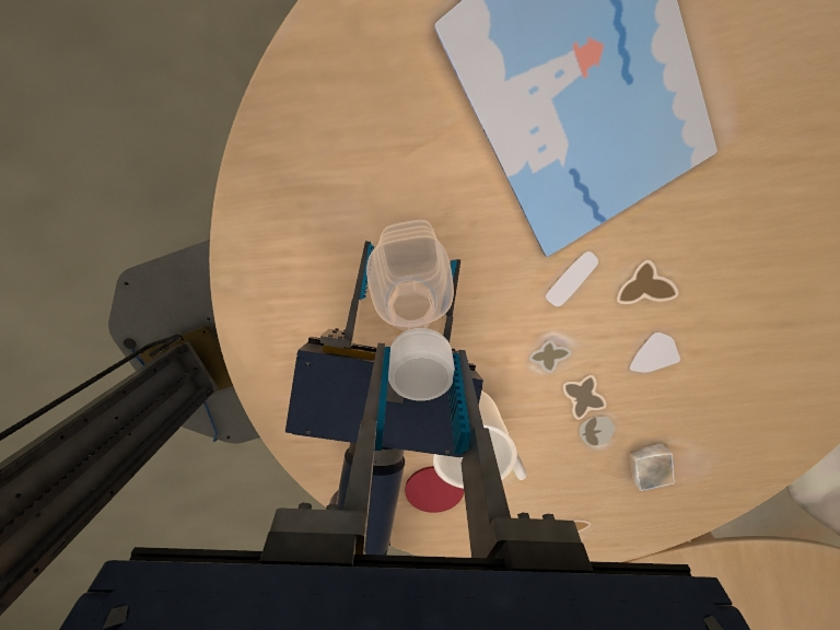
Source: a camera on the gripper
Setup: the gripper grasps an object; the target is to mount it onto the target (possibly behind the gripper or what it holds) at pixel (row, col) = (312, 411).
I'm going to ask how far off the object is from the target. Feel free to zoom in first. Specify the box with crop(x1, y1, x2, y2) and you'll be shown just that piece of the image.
crop(330, 260, 480, 410)
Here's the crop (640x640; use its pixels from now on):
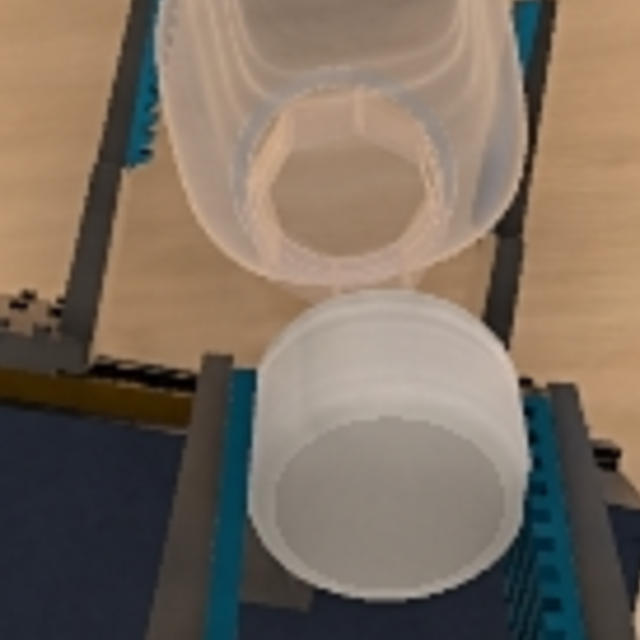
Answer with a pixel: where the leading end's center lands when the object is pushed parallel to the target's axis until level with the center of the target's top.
[380, 321]
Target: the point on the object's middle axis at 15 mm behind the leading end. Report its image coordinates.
[387, 467]
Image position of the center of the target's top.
[347, 222]
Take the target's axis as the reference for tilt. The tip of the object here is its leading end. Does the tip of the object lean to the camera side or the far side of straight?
It leans to the camera side, by 11°.
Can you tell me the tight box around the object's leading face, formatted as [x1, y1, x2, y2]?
[258, 282, 510, 482]
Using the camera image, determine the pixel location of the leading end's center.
[384, 386]
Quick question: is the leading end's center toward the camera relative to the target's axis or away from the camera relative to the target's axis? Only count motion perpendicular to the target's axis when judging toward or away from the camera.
away
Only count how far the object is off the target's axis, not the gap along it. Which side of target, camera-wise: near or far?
Far.
